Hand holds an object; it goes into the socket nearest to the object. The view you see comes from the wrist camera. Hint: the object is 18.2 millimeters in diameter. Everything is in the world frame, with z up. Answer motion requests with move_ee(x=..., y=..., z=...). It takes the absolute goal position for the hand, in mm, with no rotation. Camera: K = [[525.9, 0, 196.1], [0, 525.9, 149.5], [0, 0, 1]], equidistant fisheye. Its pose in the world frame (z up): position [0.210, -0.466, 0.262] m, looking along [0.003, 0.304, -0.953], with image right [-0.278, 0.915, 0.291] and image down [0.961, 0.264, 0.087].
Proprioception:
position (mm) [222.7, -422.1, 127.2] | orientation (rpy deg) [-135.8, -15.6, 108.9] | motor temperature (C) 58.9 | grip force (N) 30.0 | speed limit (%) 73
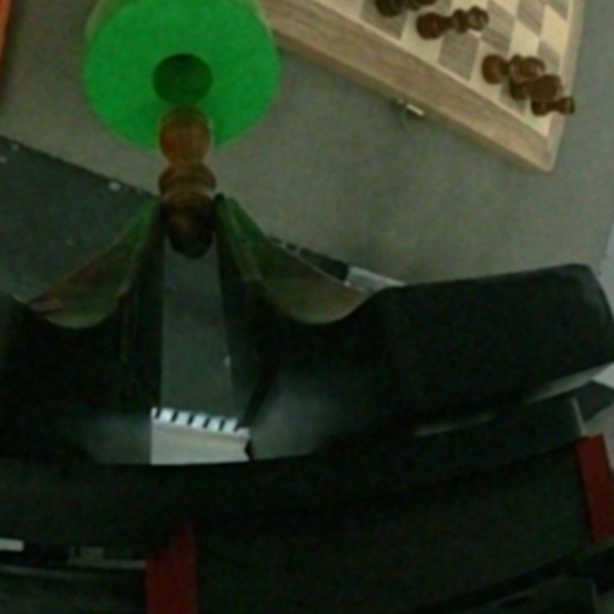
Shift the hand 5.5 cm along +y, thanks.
move_ee(x=222.7, y=-367.1, z=127.2)

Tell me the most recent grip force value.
30.0 N

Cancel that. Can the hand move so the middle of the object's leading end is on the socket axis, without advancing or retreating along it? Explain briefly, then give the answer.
Now at [222.7, -422.1, 127.2]
Move by [-6.2, -3.6, 4.9]
x: 222.7 - 6.2 = 216.5
y: -422.1 - 3.6 = -425.7
z: 127.2 + 4.9 = 132.1
Answer: move_ee(x=216.5, y=-425.7, z=132.1)
